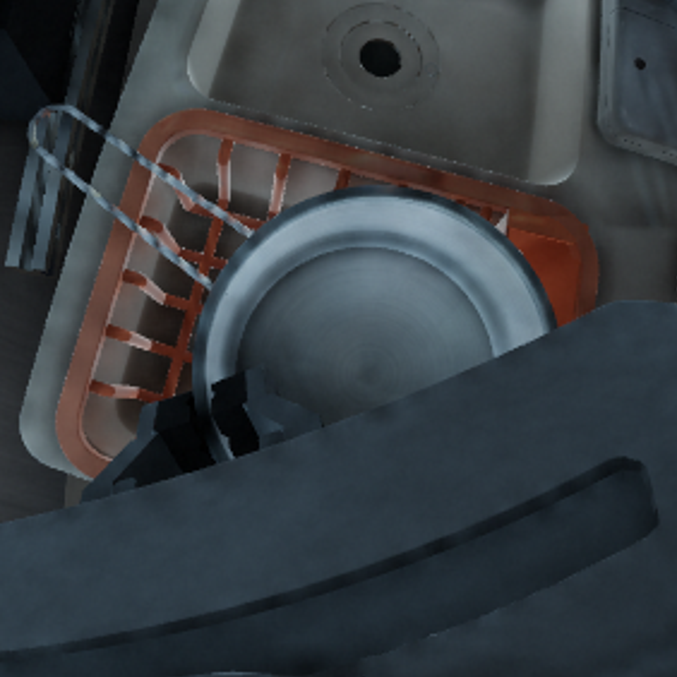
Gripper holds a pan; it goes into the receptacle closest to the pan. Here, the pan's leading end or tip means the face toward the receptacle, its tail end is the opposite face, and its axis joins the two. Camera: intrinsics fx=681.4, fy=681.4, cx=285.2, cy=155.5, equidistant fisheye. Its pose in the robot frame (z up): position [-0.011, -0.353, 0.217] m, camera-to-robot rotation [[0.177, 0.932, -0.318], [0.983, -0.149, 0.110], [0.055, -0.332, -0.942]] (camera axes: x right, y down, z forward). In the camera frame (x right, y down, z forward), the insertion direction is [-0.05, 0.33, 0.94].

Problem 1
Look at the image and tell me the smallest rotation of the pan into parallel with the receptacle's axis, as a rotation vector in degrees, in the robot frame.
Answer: [0, 3, 0]

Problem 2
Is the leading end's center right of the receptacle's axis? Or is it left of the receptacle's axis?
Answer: Right

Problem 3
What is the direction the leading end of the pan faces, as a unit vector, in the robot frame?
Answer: [0.05, 0.01, -1.00]

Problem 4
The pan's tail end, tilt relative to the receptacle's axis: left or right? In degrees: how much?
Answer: Left, 0.8°

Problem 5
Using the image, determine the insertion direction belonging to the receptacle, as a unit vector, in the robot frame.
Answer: [0.00, 0.00, -1.00]

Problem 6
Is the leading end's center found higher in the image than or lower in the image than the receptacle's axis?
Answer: Lower

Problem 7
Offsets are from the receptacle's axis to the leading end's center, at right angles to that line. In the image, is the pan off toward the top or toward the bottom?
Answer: Bottom

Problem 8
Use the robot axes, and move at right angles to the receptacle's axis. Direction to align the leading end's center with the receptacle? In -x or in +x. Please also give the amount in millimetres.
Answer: -x, 11.4 mm

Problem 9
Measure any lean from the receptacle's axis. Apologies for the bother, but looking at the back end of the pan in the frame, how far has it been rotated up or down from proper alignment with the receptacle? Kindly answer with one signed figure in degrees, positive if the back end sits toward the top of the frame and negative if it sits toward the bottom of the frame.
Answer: +2.6°
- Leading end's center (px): (368, 374)
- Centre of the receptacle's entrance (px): (349, 340)
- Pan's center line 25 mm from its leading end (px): (384, 368)
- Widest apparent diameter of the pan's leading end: 285 px
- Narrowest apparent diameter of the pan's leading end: 281 px
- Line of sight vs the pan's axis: 9.9°
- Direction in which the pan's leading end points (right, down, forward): [-0.04, 0.37, 0.93]
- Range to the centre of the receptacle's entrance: 21.1 cm

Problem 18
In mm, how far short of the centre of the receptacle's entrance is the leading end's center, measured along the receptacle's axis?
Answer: Unclear when looking along the axis: about 0 to 20 mm. A look from the side would settle it.
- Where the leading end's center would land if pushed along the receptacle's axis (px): (365, 374)
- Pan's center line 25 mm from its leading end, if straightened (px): (385, 372)
